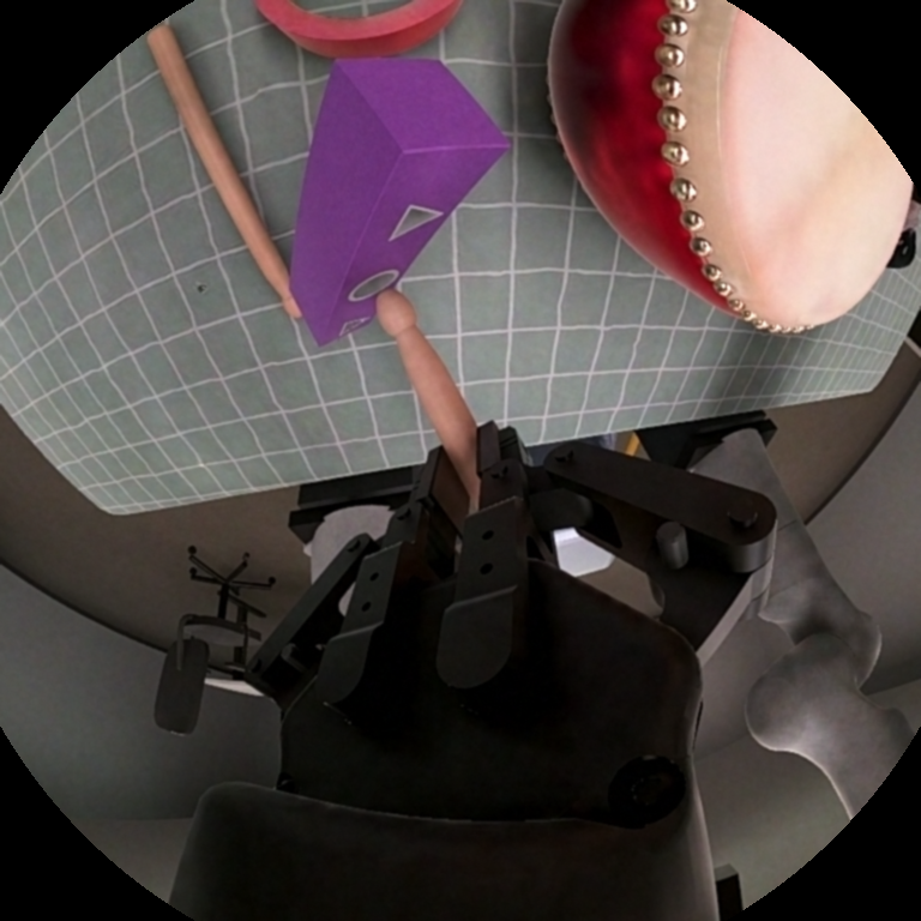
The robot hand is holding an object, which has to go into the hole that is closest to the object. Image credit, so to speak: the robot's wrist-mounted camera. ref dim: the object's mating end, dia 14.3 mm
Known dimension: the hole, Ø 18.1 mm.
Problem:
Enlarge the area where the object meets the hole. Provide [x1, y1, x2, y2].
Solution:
[310, 240, 470, 400]
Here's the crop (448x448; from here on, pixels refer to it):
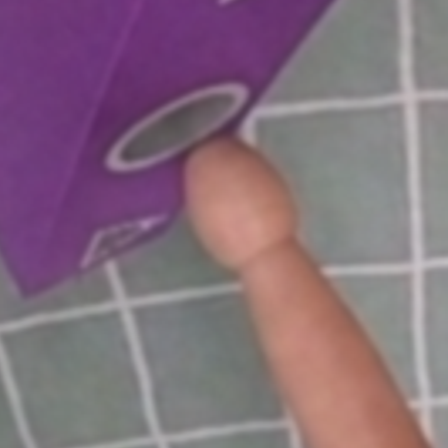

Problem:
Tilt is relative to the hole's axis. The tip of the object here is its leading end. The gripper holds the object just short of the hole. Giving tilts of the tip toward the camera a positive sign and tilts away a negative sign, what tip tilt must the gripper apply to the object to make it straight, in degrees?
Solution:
+5°

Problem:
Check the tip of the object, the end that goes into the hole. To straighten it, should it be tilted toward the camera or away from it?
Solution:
Toward the camera

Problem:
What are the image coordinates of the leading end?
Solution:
[207, 143]

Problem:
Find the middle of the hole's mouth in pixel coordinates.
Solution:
[177, 128]

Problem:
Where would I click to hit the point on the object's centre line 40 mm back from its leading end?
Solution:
[337, 388]

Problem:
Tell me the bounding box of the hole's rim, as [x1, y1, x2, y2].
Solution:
[119, 92, 234, 162]

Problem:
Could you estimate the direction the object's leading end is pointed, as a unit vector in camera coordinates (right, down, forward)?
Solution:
[-0.46, -0.88, -0.14]

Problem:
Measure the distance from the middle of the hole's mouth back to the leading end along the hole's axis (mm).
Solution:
4.3 mm

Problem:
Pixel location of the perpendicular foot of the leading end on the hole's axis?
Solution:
[191, 152]

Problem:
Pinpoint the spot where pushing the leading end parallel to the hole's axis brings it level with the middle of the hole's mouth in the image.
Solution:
[193, 119]
